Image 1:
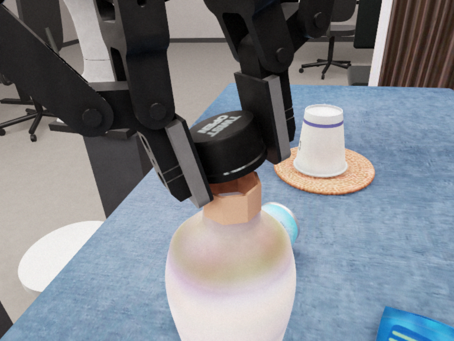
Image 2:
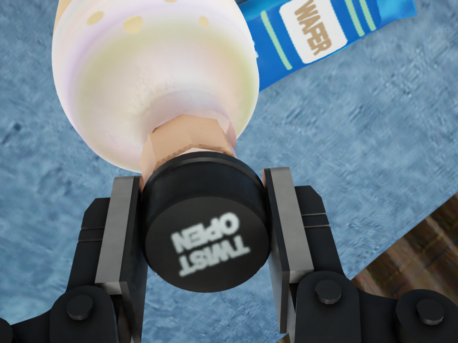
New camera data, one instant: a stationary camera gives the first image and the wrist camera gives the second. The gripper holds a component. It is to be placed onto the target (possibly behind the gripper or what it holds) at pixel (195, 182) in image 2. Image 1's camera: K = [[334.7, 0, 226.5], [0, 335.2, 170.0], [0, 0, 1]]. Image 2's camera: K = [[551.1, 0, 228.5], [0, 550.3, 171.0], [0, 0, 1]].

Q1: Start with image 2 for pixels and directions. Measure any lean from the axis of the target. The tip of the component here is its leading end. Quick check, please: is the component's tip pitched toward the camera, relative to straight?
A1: No

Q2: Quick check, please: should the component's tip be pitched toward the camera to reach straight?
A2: Yes

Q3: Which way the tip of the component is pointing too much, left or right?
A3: It points too much to the right.
